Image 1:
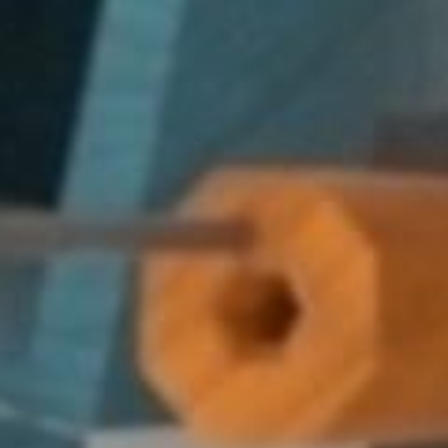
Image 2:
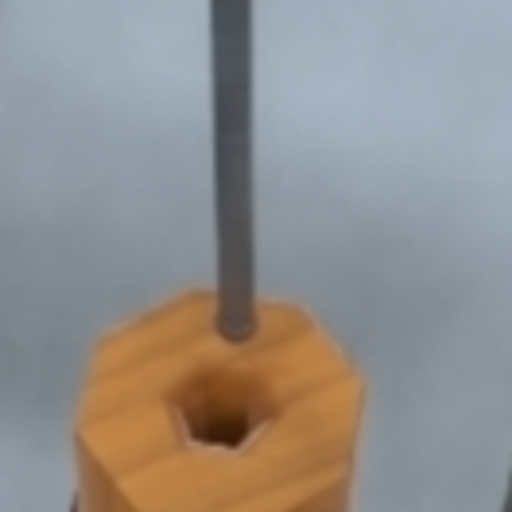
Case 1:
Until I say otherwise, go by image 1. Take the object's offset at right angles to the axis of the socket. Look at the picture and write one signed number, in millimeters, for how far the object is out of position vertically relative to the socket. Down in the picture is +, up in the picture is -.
-6.0 mm

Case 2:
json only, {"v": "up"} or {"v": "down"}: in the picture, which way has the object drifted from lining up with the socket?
{"v": "up"}
